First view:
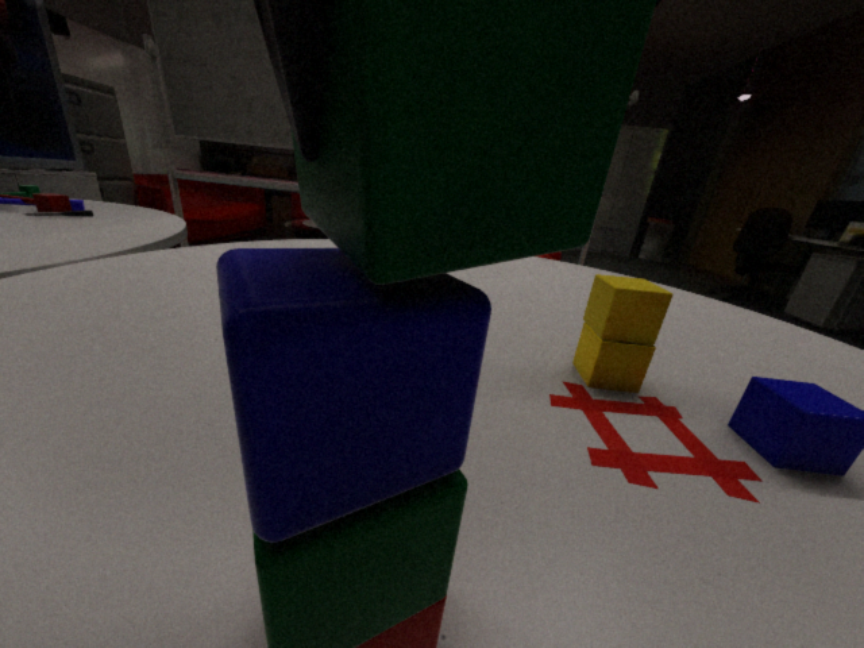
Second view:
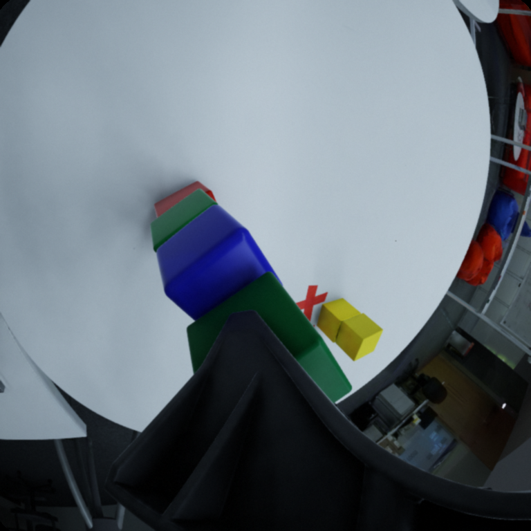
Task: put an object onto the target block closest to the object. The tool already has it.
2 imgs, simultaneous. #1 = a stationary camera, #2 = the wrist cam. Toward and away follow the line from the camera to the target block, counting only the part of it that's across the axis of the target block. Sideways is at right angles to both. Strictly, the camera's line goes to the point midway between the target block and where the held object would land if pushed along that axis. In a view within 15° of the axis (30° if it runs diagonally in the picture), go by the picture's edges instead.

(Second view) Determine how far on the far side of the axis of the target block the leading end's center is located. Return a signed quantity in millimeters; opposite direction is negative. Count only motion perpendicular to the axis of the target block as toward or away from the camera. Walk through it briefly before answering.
The second view: leading end at (251, 327), target block at (231, 293)
The first view: leading end at (433, 231), target block at (345, 266)
Let g be the gap along the axis, d the offset away from the second view's camera, and s the offset to the right in the second view
s ≈ -1.1 mm
In the second view it looks 20.9 mm out along the axis: 0.64 g + 0.77 d + 0.01 s = 20.9
In the first view it looks 9.0 mm out along the axis: 0.97 g + 0.04 d + 0.24 s = 9.0
Solving: g = 8.7 mm, d = 19.9 mm
Answer: 19.9

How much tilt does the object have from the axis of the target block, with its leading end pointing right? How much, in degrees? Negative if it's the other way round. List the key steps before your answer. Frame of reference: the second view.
Leading end at (251, 327)
10 mm back along its center line: (257, 340)
If it were straight, that would be at (260, 340)
The difference has a component of 2.1 px left
At about 2.0 px/mm, that's 2.1 / 2.0 = 1.0 mm
Its back end leans asin(1.0 / 10) = 6° that way, so its leading end points right
Answer: 6

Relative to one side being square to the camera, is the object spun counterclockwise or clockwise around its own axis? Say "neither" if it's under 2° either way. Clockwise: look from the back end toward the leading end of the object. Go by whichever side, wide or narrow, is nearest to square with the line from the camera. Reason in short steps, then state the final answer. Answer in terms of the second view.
Across its leading end, its midline runs from (214, 352) to (290, 301)
Square to the camera, that would run from (208, 346) to (293, 308)
So it's rolled about 13° counterclockwise
Answer: Counterclockwise

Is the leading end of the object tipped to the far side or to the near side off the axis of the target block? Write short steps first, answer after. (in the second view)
If it were straight, the object would be seen about 49° from end-on
It's seen about 43° from end-on
Its back end leans 49 - 43 = 6° to the near side, so its leading end points to the far side
Answer: Far side
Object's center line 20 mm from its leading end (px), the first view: (437, 134)
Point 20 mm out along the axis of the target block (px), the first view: (345, 168)
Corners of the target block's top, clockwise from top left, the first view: (222, 246), (396, 245), (490, 289), (233, 312)
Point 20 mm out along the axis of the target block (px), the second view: (247, 317)
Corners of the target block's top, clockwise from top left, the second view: (166, 294), (245, 231), (285, 291), (221, 341)
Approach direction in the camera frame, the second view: [-0.45, -0.45, 0.77]
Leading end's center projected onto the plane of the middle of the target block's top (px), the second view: (245, 318)
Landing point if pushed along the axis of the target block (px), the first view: (430, 266)
